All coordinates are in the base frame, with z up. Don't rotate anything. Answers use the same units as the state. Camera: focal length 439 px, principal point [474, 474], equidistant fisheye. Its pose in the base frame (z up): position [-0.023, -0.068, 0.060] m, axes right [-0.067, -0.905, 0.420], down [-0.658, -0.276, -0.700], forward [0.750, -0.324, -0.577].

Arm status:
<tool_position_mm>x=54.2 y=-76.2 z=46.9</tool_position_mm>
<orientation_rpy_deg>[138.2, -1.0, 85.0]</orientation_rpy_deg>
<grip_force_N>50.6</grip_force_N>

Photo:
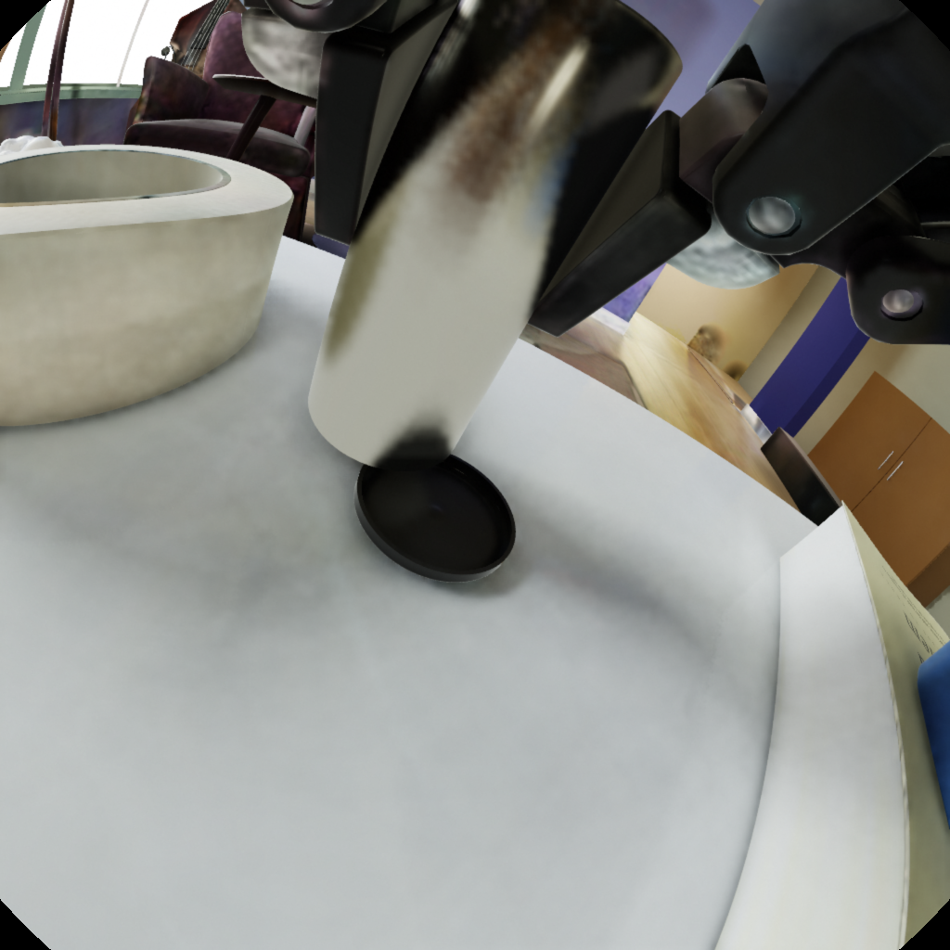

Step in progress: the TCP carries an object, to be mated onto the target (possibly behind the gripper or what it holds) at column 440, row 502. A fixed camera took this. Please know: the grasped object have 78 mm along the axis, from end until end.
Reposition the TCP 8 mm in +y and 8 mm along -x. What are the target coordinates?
x=46.2 y=-68.2 z=46.9
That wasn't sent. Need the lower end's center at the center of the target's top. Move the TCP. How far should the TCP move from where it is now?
x=-14.6 y=-14.4 z=-6.4
